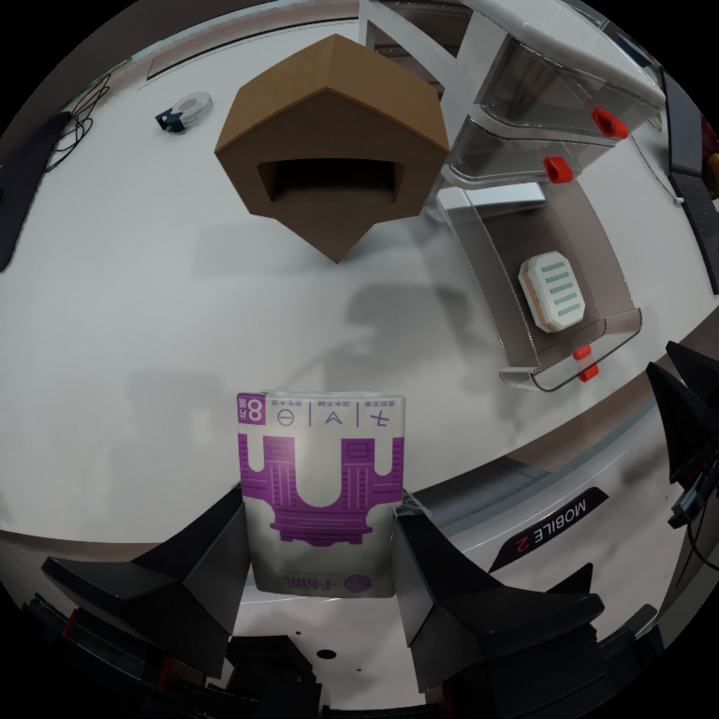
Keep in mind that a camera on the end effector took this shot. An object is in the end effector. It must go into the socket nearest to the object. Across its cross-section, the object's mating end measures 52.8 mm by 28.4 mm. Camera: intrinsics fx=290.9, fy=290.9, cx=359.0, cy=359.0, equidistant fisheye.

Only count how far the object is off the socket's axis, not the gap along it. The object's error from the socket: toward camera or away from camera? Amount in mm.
Away from camera, 2.9 mm.
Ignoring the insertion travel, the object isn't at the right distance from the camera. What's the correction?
Bring it closer to the camera.
